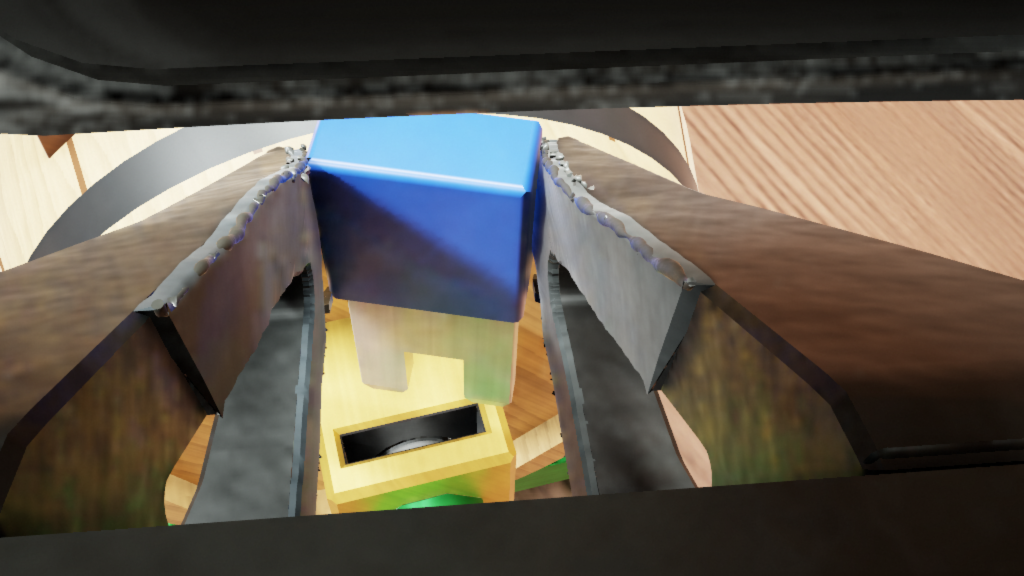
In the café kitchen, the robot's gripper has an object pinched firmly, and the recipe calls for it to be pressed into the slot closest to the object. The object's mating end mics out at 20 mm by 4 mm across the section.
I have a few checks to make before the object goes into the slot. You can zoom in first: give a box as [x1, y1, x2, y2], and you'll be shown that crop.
[180, 0, 700, 520]
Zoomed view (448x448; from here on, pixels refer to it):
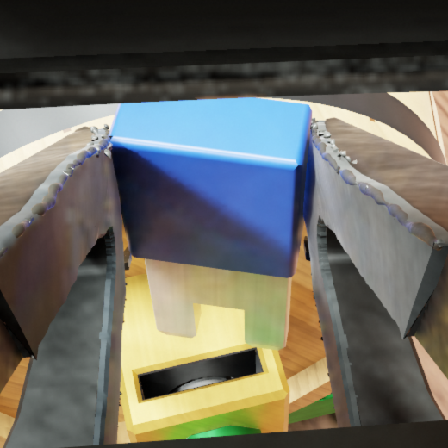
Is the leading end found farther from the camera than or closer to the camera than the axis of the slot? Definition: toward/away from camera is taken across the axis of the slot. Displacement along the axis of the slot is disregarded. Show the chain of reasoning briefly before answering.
Leading end at (223, 337), slot at (200, 371)
Gap along the axis ≈ 15.2 mm
Pushed straight in, it lands at (226, 380)
Its miss has a component of 11.6 px closer to the camera
Scale that way ≈ 5.31 px/mm
Offset = 11.6 / 5.31 = 2.2 mm
So: closer
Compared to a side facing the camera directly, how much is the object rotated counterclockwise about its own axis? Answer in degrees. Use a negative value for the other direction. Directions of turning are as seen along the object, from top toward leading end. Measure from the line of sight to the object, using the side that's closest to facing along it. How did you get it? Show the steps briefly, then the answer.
Across its leading end, its midline runs from (163, 328) to (283, 345)
Square to the camera, that would run from (162, 341) to (283, 333)
So it's rolled about 13° clockwise
So: -13
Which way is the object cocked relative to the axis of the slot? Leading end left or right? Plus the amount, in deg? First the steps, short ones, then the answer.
Leading end at (223, 337)
50 mm back along its center line: (211, 124)
If it were straight, that would be at (207, 124)
The difference has a component of 3.6 px right
At about 8.9 px/mm, that's 3.6 / 8.9 = 0.4 mm
Its top leans asin(0.4 / 50) = 0° that way
So: 0°
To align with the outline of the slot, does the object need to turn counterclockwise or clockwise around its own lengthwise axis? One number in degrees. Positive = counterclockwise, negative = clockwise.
23
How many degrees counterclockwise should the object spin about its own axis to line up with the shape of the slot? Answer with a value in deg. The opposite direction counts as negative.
23
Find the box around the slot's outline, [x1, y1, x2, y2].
[135, 343, 265, 400]
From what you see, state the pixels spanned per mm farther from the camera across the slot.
5.3
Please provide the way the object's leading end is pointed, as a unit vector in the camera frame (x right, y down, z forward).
[-0.03, 0.56, 0.83]
